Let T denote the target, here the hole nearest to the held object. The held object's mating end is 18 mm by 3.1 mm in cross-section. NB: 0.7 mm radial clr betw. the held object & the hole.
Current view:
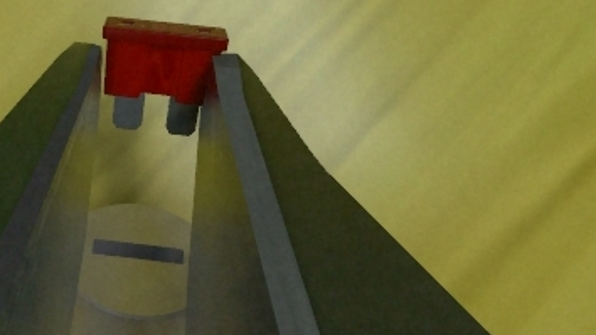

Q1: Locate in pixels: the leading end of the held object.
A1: (152, 131)
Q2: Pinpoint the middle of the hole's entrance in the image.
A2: (138, 251)
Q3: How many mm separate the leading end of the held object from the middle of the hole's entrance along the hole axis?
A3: 32 mm
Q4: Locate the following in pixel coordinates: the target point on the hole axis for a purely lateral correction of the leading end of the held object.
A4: (154, 116)
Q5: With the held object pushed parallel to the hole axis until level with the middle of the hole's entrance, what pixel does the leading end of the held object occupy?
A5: (135, 272)
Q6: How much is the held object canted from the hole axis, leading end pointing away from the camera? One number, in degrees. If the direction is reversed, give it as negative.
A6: 5
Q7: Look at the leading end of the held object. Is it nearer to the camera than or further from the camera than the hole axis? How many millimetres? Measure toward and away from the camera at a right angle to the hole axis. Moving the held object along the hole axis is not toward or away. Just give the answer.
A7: nearer, 6 mm
